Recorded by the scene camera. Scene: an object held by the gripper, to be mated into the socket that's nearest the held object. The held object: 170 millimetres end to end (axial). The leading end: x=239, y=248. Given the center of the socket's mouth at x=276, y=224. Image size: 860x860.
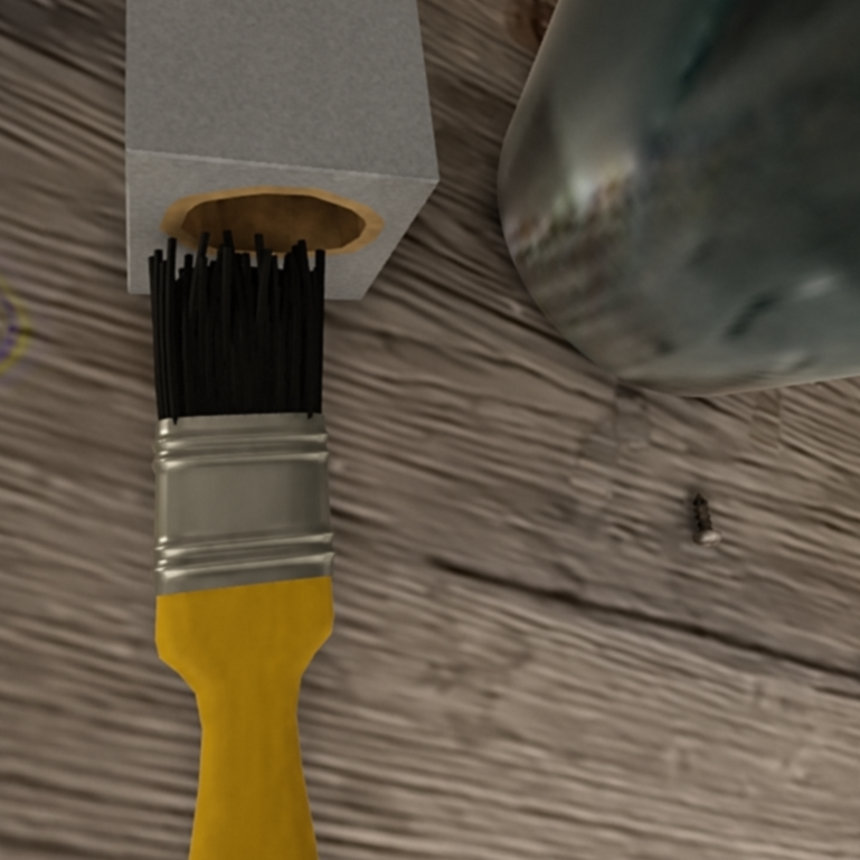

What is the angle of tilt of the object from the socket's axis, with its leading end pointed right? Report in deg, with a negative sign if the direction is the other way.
1

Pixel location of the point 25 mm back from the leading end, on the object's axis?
x=242, y=385

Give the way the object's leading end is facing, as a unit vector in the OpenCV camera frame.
[-0.13, -0.94, 0.30]

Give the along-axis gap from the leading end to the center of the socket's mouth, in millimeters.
4.0

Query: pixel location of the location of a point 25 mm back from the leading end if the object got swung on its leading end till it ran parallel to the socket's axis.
x=244, y=385

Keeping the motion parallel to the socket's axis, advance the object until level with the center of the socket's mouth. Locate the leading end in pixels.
x=238, y=228
